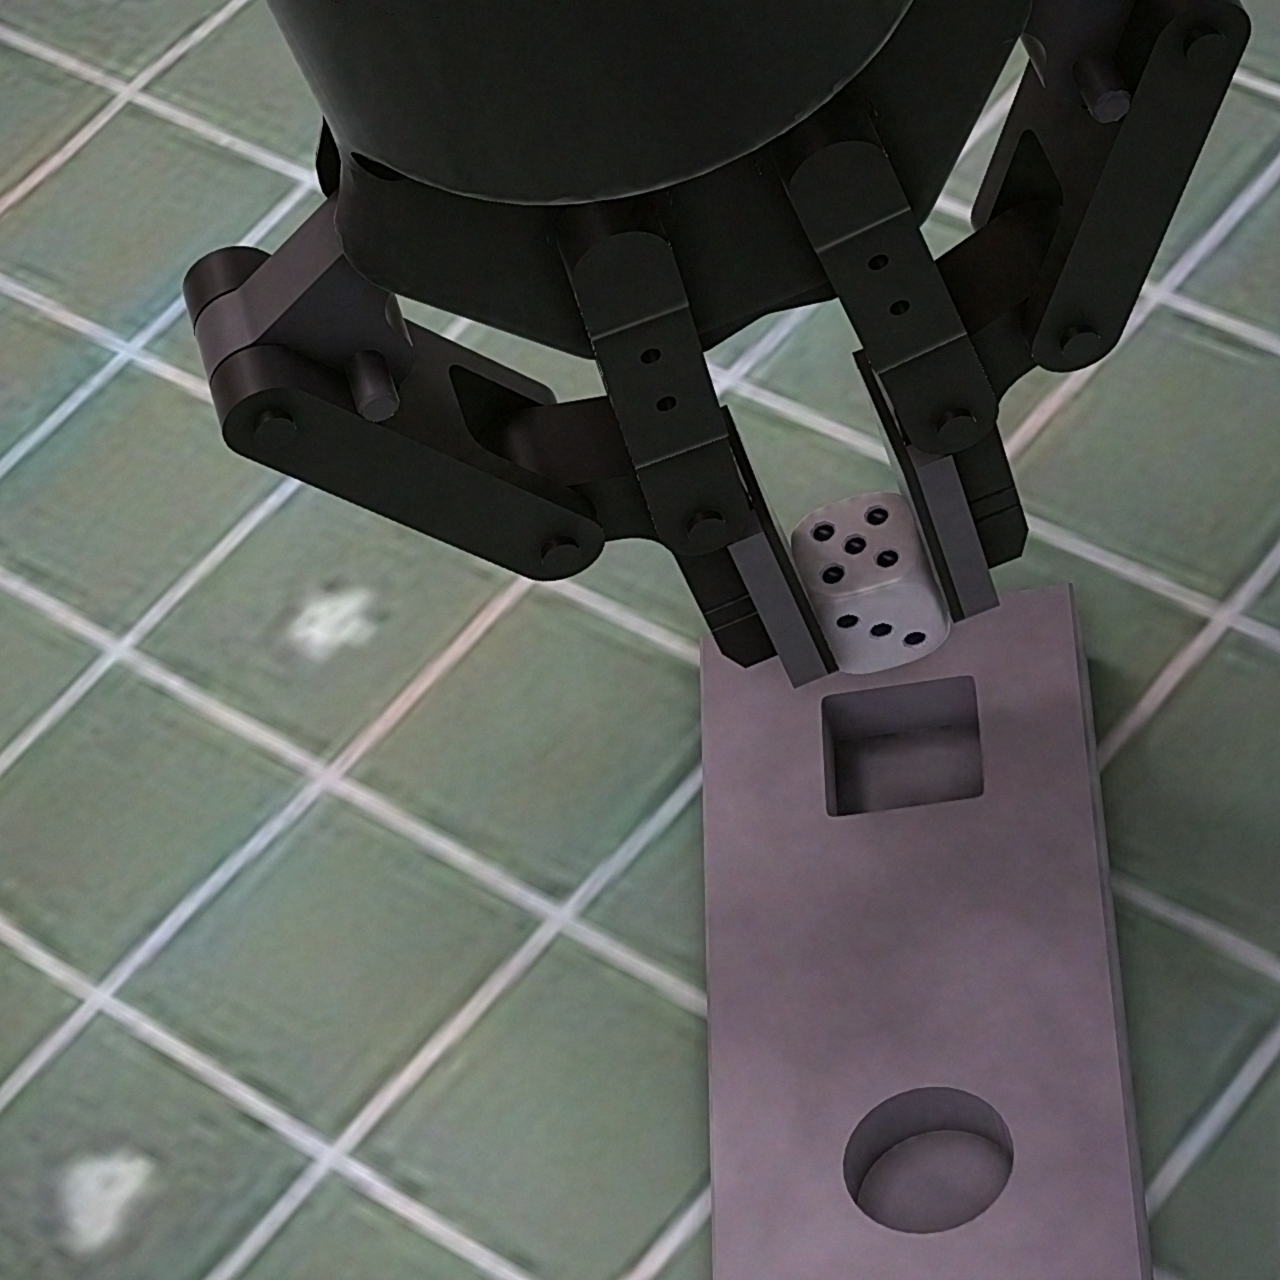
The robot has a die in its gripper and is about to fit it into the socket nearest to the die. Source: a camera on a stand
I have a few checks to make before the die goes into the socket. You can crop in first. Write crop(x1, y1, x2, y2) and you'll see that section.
crop(660, 440, 1140, 920)
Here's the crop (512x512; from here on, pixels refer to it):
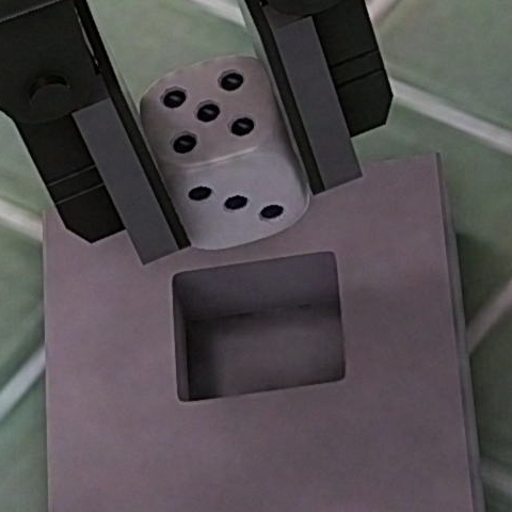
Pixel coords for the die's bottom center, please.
[240, 192]
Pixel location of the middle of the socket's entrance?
[257, 325]
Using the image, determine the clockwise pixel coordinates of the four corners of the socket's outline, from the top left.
[171, 273], [335, 249], [346, 380], [177, 403]
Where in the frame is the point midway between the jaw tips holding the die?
[219, 137]
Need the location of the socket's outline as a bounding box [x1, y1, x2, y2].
[171, 249, 346, 403]
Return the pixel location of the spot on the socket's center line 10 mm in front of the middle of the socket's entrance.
[245, 278]
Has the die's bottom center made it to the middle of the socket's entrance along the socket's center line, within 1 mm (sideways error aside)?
no
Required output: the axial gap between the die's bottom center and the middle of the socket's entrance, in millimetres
22.3 mm
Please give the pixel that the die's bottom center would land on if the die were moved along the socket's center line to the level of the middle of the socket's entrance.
[268, 300]
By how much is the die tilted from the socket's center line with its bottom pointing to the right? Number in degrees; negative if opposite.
5
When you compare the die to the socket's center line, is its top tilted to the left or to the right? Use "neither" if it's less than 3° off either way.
left
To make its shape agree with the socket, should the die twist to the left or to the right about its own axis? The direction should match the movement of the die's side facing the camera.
left
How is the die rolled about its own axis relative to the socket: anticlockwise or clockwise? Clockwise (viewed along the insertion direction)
anticlockwise
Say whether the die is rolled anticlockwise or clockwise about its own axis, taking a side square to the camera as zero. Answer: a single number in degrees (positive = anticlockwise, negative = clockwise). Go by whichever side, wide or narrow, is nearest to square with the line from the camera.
-7
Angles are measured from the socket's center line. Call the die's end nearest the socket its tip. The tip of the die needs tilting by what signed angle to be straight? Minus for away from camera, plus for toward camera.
+2°
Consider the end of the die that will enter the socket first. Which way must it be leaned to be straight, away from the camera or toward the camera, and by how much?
Toward the camera, 2°
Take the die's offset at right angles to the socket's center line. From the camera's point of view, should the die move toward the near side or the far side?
Toward the near side.
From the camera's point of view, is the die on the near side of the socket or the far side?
The far side.
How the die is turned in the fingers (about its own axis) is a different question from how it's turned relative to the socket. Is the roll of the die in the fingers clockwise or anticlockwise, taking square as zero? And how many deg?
clockwise, 7°
